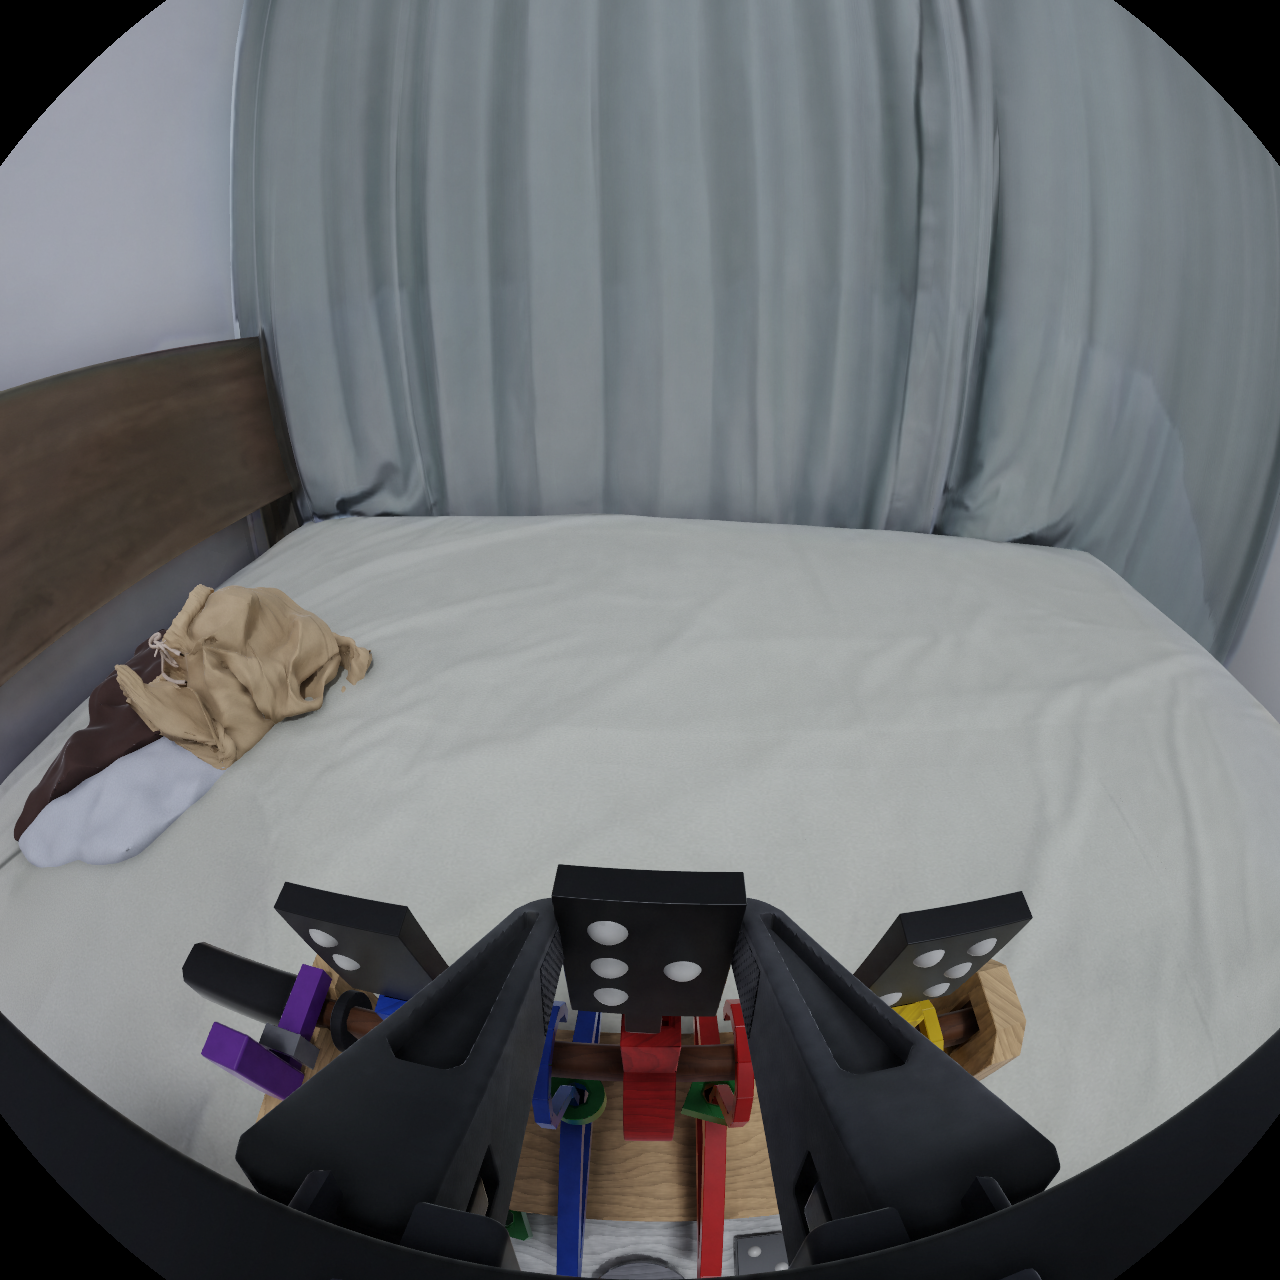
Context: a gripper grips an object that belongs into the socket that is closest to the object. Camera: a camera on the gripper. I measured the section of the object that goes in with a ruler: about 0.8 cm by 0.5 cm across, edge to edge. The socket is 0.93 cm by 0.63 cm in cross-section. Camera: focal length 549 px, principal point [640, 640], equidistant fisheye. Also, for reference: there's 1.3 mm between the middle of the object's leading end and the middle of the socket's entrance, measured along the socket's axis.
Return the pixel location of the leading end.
[643, 1027]
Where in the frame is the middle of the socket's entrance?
[651, 1013]
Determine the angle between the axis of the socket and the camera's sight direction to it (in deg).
20.7°
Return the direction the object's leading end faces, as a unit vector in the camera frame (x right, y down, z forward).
[-0.01, 0.90, 0.44]
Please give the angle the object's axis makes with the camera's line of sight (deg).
23.3°
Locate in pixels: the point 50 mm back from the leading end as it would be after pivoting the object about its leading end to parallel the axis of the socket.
[641, 928]
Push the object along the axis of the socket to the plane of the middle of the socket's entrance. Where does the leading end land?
[643, 1029]
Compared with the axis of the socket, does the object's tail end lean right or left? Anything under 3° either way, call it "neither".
neither
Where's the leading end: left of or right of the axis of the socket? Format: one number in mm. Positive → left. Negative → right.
1.9
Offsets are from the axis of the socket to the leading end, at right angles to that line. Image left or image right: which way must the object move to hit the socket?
Image right
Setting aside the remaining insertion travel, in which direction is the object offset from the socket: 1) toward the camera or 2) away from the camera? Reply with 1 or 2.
1
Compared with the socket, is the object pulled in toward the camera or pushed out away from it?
Pulled in
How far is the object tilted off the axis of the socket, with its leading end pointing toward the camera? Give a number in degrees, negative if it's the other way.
4.1
